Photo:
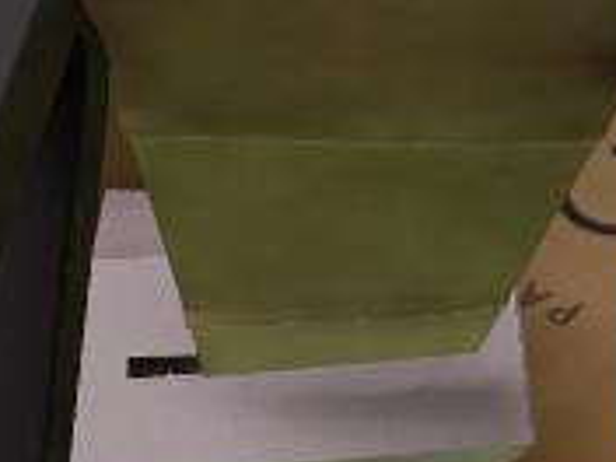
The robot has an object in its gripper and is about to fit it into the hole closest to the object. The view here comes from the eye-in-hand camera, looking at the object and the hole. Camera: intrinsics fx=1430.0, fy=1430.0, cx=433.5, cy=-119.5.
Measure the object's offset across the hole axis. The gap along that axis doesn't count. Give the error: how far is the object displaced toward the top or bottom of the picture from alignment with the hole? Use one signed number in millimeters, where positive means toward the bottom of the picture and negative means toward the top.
+3.8 mm
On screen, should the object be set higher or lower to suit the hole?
higher
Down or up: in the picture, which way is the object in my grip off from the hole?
down
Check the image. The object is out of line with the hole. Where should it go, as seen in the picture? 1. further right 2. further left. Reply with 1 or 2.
2
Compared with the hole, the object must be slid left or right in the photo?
Left
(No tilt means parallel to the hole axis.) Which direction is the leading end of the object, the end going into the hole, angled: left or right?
right
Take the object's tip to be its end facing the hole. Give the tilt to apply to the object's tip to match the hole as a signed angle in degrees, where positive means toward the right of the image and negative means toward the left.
-4°
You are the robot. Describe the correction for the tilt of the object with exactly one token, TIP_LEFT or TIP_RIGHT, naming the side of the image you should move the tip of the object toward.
TIP_LEFT
